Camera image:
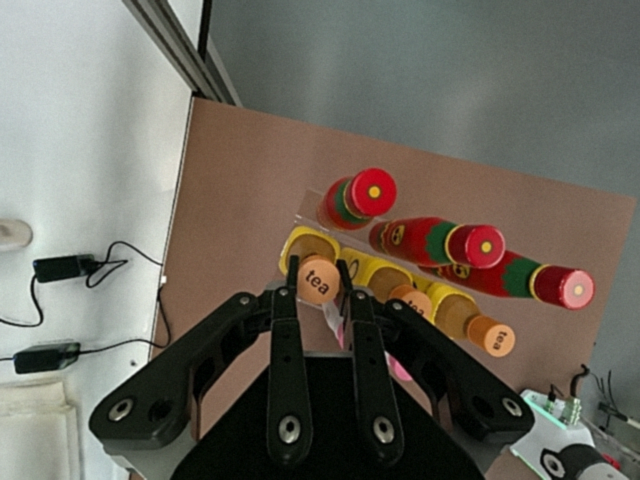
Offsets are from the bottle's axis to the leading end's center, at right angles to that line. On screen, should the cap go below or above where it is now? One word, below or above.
above
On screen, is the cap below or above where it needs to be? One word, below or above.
below
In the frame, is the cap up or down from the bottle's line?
It's down from the line in the frame.
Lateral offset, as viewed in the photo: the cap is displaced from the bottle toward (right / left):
Right
